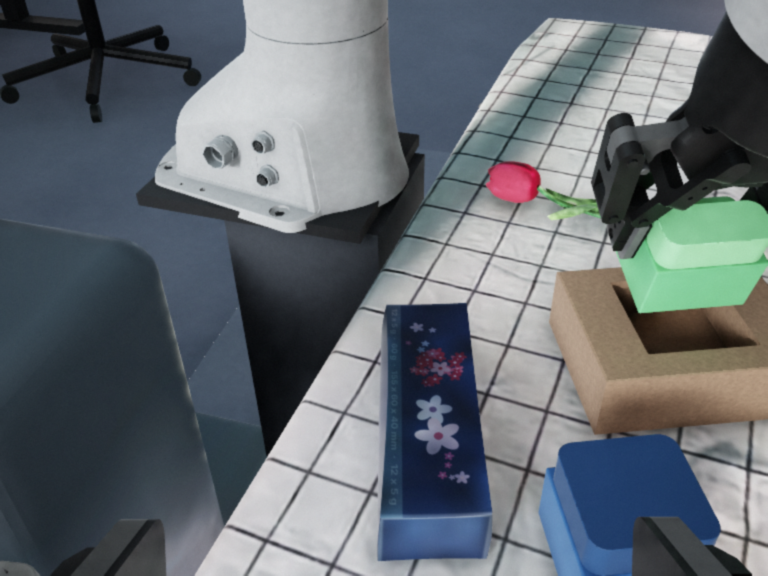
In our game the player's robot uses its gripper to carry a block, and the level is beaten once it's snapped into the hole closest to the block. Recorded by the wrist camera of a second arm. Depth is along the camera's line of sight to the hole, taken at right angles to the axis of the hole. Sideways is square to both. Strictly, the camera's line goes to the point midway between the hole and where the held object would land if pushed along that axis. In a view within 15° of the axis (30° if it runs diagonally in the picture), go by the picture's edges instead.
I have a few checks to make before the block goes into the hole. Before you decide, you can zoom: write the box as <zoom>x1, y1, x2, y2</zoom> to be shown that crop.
<zoom>448, 110, 768, 430</zoom>
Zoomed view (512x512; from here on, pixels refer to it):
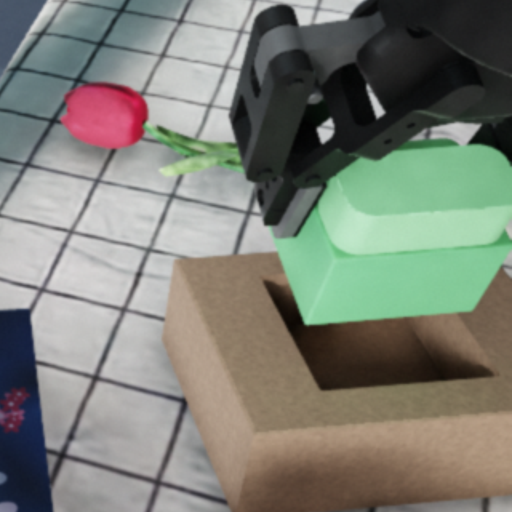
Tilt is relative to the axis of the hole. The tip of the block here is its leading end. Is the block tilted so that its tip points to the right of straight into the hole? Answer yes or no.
no
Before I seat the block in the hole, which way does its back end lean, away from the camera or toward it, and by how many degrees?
Toward the camera, by 12 degrees.
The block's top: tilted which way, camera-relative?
Toward the camera.
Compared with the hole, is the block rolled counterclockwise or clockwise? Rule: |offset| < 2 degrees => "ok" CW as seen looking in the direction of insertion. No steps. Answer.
ok
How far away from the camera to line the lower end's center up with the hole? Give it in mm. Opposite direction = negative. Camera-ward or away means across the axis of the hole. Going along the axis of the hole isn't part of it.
-6
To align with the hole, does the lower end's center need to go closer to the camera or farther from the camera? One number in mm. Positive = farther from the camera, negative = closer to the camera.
-6
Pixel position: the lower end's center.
[360, 251]
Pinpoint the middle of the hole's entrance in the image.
[373, 323]
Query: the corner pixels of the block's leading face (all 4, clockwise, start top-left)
[256, 195], [412, 183], [473, 311], [304, 326]
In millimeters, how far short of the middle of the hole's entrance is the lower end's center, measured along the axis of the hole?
26 mm
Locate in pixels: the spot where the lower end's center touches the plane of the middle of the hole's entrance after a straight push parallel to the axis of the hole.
[346, 305]
